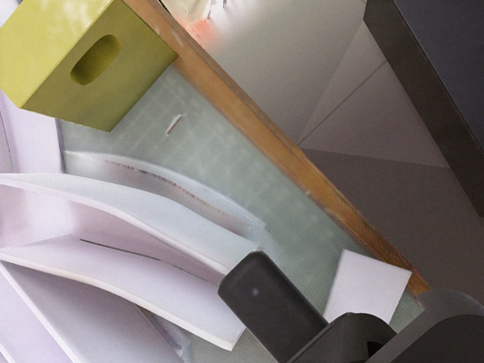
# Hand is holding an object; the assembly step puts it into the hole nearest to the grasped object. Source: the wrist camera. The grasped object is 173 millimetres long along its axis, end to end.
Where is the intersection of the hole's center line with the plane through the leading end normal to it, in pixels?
(266,237)
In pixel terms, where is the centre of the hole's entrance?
(96,60)
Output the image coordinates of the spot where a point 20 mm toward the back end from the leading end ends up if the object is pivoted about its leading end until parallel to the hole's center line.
(271,305)
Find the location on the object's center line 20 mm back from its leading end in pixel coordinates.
(271,306)
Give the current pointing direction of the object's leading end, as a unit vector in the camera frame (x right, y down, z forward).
[-0.68, -0.70, 0.22]
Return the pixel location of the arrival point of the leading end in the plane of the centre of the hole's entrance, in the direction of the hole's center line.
(66,84)
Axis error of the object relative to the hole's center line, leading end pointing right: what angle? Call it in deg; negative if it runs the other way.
0.8
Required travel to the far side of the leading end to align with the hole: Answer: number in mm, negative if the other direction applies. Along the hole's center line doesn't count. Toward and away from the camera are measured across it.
1.2
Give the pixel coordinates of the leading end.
(235,267)
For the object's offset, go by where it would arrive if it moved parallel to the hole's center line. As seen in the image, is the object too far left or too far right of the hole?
Too far left
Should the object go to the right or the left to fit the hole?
It should go to the right.
